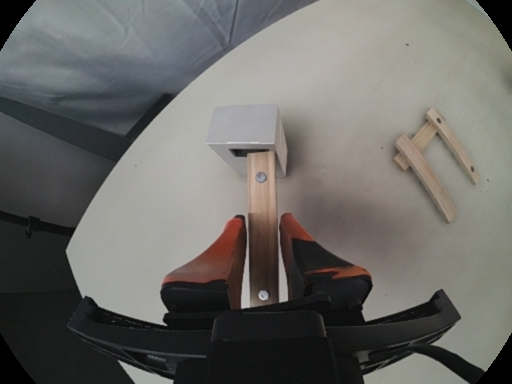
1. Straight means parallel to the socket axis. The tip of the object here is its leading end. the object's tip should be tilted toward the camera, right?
yes

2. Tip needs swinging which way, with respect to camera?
Toward the camera.

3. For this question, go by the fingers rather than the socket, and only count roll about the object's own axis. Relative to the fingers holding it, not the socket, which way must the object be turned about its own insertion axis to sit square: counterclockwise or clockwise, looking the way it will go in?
Clockwise

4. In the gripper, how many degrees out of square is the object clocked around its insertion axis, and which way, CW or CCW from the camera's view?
9.5° CCW

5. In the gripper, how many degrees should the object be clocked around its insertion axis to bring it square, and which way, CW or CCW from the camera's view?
9.5° CW

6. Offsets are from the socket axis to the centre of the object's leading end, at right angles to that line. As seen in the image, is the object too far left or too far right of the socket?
Too far right

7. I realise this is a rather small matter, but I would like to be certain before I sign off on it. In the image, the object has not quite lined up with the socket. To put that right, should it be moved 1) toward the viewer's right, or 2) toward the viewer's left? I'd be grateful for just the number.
2

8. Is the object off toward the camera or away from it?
toward

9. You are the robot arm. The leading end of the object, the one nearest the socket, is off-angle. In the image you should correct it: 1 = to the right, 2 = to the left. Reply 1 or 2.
1
